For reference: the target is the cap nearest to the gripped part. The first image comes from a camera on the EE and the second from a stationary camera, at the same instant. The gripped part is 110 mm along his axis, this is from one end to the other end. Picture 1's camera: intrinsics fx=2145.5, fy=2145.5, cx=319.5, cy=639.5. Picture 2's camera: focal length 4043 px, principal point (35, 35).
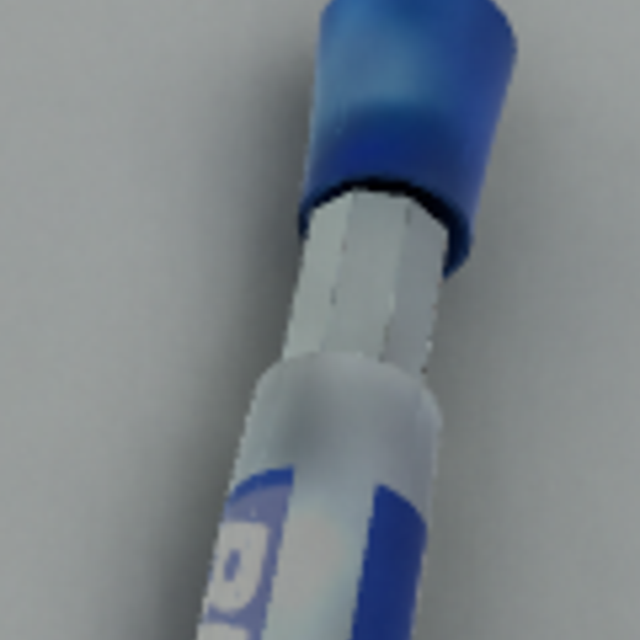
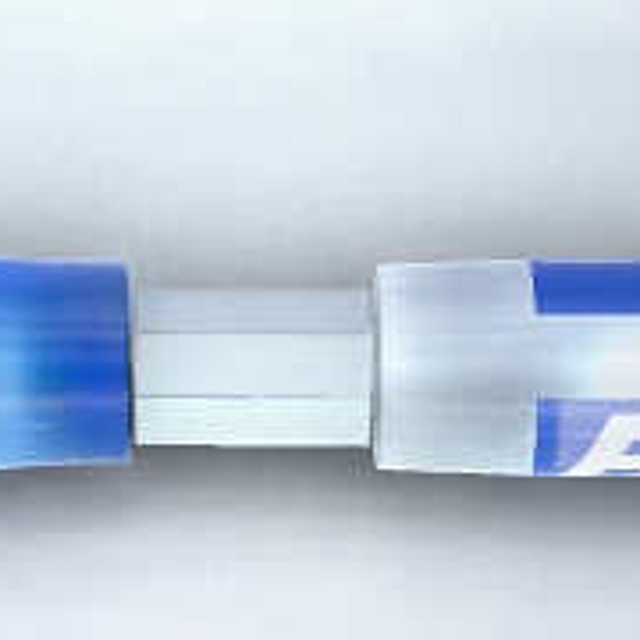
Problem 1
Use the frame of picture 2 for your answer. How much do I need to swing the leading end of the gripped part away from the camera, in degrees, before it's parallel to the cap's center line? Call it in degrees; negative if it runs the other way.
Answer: 0
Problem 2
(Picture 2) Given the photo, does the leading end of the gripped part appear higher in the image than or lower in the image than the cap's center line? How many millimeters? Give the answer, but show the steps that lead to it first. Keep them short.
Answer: Leading end at (137, 367), cap at (128, 361)
Gap along the axis ≈ 0.7 mm
Pushed straight in, it lands at (128, 367)
Its miss has a component of 5.2 px down in the image
Scale that way ≈ 12.73 px/mm
Offset = 5.2 / 12.73 = 0.4 mm
So: Lower, 0.4 mm
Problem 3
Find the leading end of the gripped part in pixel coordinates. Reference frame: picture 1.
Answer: (378, 239)
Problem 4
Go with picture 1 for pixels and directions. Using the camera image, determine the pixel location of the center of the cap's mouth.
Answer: (384, 232)
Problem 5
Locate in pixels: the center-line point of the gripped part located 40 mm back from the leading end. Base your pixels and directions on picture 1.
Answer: (307, 622)
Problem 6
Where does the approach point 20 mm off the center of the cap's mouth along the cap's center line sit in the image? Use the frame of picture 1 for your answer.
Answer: (352, 413)
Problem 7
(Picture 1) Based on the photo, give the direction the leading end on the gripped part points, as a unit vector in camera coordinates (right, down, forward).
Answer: [0.16, -0.86, 0.49]
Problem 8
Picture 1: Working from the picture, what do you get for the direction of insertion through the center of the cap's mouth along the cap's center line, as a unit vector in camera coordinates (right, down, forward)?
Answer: [0.15, -0.86, 0.49]
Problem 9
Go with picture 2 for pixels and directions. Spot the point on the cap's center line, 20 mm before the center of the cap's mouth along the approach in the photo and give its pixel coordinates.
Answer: (382, 360)
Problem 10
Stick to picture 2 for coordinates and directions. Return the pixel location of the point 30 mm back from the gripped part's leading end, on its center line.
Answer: (518, 367)
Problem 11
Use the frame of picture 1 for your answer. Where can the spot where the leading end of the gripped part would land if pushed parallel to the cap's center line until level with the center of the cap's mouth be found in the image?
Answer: (379, 233)
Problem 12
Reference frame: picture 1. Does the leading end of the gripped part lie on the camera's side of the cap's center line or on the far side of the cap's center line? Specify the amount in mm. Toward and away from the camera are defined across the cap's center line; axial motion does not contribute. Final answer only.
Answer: Far side, 0.2 mm
